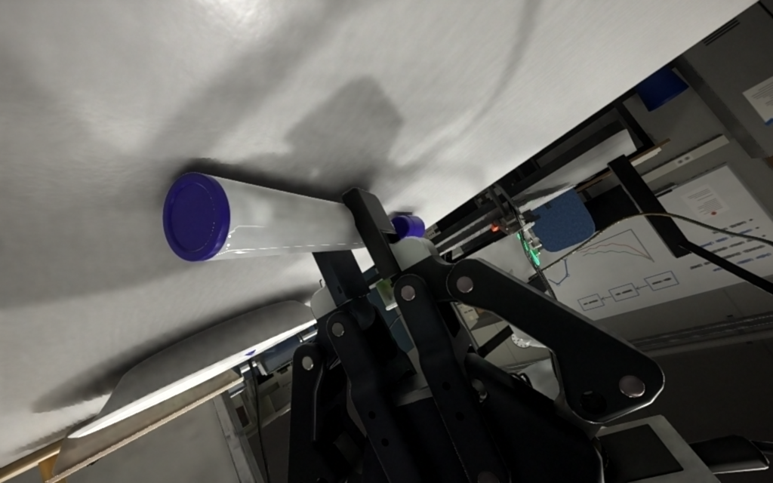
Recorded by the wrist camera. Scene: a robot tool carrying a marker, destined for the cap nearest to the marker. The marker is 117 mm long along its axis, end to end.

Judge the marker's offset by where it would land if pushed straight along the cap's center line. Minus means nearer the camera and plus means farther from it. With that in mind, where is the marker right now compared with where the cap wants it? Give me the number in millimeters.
-2.7 mm

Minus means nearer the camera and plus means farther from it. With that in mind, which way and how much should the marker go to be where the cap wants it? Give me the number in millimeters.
+2.7 mm

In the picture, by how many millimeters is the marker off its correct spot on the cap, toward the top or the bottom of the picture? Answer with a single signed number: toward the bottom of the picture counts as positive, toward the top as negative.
+2.2 mm
